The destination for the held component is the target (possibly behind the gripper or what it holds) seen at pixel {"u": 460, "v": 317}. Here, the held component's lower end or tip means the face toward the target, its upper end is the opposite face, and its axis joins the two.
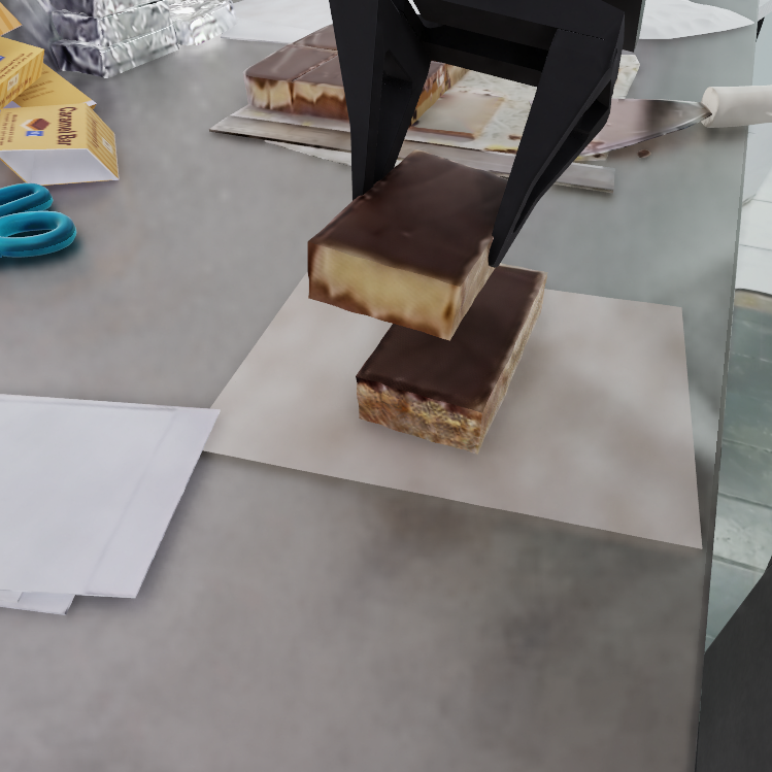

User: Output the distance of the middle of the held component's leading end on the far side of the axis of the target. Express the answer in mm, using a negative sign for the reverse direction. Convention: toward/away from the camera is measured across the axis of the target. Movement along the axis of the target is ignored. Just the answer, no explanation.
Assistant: 1

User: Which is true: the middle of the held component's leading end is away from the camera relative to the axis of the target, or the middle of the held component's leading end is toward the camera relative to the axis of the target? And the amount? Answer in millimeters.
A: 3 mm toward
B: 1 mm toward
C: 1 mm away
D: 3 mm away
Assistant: C

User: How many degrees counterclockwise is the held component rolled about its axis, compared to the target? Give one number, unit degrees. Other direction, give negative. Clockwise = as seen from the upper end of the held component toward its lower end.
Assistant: 0

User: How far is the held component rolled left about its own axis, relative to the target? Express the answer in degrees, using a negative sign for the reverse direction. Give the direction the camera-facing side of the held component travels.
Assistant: 0

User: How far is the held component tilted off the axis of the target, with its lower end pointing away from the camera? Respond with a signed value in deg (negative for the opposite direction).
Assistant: 1

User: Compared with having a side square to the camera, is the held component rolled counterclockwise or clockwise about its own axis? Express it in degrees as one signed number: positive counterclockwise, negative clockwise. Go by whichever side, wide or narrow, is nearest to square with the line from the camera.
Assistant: -18

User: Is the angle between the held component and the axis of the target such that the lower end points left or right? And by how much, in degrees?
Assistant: left, 6°

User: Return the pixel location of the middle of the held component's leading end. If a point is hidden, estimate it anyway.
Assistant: (423, 261)

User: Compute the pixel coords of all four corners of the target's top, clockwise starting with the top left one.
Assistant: (446, 249), (547, 270), (479, 409), (352, 375)

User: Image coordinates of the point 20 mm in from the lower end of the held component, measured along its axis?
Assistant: (430, 216)

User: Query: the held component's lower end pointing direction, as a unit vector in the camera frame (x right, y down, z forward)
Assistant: [-0.12, 0.68, 0.73]

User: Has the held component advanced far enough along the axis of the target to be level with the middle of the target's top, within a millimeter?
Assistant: no

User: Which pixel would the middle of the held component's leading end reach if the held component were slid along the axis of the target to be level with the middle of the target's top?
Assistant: (423, 314)

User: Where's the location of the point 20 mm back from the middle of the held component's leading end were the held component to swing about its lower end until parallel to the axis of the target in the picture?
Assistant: (424, 215)
